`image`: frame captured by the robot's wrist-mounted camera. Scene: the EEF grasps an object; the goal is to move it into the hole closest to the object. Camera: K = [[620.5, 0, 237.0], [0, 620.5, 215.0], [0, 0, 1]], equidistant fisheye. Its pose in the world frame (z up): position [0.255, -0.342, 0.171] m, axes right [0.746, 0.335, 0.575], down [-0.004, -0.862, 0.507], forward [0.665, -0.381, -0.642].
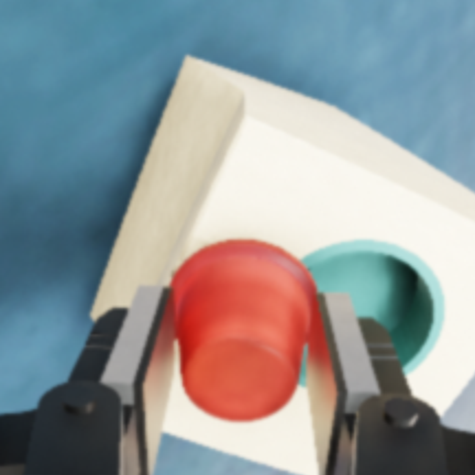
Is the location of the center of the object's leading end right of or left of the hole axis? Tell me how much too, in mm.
24.4 mm left
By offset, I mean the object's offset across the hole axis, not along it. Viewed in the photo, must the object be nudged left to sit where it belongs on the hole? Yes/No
No
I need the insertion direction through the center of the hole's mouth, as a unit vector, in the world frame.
[0.62, 0.00, -0.79]
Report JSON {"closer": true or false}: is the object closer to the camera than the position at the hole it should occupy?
{"closer": true}
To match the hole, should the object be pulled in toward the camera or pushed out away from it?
Pushed out
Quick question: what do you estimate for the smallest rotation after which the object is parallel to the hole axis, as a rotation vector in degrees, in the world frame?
[-1, 1, -1]
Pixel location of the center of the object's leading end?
(242, 306)
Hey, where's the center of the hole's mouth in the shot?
(355, 324)
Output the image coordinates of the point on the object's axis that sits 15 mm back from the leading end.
(241, 347)
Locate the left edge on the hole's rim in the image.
(274, 336)
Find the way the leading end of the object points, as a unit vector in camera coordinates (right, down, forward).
[0.03, -0.42, 0.91]
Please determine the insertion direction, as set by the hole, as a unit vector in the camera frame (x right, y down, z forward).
[0.01, -0.40, 0.92]
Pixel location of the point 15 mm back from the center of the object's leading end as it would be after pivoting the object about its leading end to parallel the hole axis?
(242, 346)
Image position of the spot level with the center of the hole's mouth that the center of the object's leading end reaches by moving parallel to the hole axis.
(242, 302)
